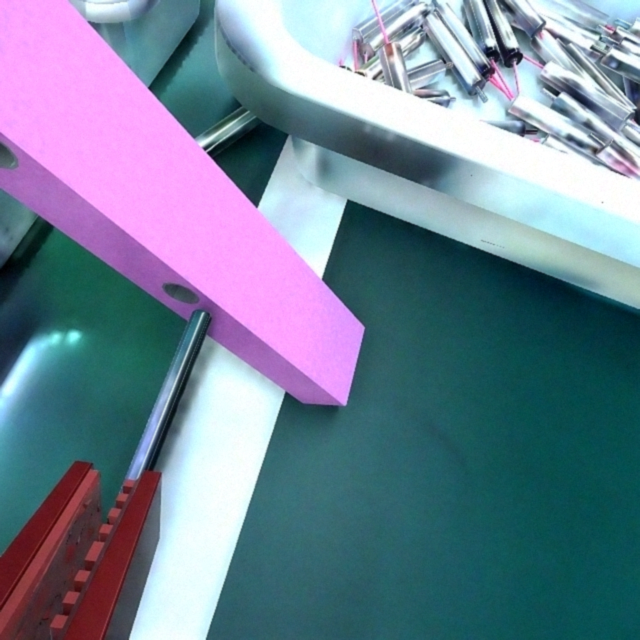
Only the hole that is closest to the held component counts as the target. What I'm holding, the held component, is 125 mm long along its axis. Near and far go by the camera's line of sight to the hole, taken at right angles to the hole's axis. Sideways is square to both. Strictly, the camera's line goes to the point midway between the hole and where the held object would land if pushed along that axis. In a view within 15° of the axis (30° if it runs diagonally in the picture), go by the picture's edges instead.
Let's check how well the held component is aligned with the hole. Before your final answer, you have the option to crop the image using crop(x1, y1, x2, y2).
crop(100, 280, 280, 460)
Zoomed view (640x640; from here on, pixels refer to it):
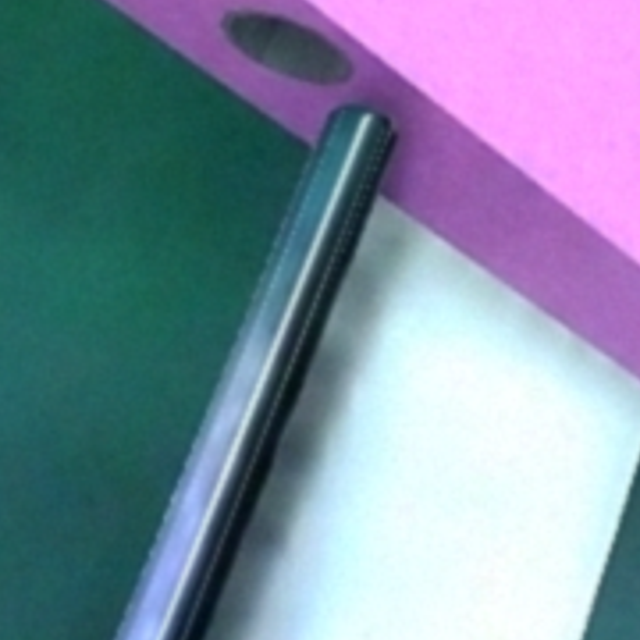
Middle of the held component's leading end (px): (369, 112)
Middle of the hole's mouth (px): (287, 48)
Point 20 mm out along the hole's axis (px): (181, 281)
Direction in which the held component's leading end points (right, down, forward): [0.29, -0.91, 0.29]
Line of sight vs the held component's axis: 77°
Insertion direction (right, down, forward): [0.25, -0.86, 0.44]
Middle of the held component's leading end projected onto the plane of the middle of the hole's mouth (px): (384, 77)
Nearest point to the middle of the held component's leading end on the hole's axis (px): (271, 83)
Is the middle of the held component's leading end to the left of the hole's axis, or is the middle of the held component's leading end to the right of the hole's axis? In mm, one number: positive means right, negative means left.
7.5
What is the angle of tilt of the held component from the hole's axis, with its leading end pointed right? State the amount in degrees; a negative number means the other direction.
-1
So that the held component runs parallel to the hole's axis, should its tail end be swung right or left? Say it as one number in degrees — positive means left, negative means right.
1
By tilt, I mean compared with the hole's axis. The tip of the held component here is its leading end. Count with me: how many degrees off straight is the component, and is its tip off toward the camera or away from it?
9 degrees, toward the camera.
